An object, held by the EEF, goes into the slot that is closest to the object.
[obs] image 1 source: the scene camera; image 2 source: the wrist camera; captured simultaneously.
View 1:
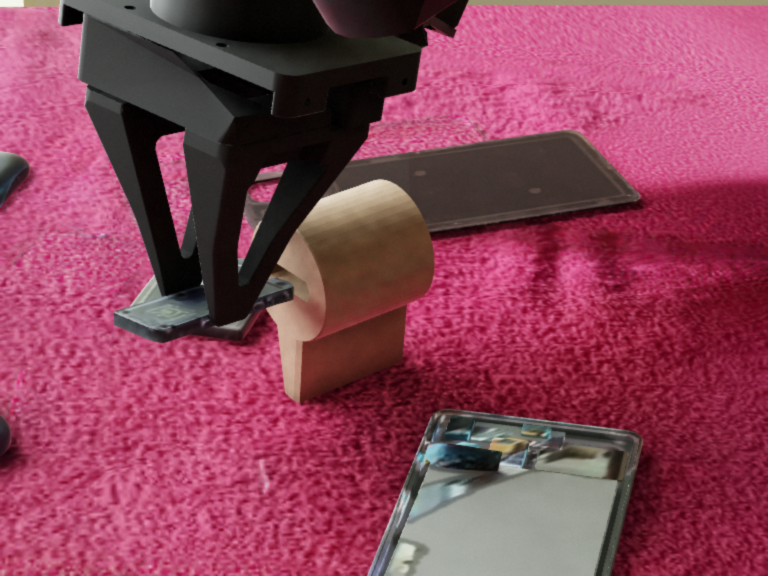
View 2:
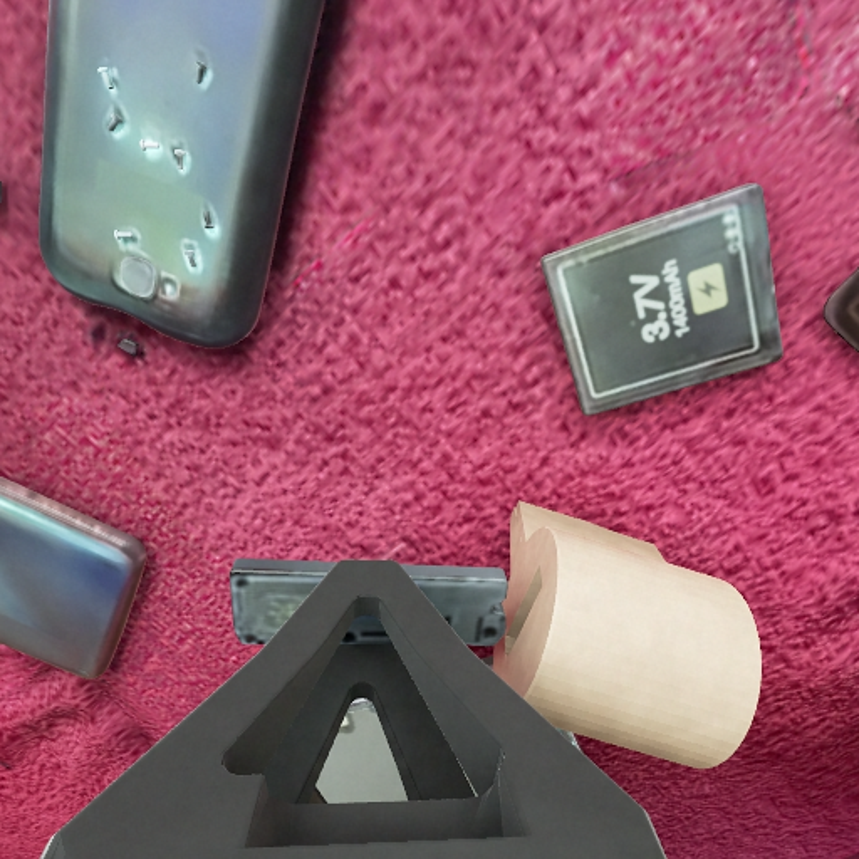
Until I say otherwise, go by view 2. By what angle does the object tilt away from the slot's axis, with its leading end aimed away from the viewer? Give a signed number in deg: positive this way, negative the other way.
0
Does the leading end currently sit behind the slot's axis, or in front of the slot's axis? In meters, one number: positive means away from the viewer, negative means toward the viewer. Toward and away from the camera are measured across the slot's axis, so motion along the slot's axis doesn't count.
-0.0004
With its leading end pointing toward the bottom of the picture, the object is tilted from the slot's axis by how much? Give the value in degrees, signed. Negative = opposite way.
-15
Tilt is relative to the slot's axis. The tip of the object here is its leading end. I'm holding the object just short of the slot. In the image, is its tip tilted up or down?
Up
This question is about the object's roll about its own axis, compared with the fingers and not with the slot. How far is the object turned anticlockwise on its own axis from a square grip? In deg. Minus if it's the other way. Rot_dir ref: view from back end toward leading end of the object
+4
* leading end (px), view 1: (276, 282)
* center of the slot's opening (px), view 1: (287, 280)
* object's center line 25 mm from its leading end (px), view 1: (226, 299)
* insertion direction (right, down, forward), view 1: [0.79, -0.30, 0.53]
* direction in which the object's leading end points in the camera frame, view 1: [0.64, -0.22, 0.73]
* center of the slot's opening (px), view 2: (522, 613)
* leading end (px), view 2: (507, 608)
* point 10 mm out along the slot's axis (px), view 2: (484, 602)
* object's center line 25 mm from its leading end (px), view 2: (406, 606)
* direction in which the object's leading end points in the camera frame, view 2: [0.99, 0.05, 0.10]
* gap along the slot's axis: 0.0042 m
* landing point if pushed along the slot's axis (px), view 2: (523, 612)
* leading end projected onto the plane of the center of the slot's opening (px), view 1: (286, 279)
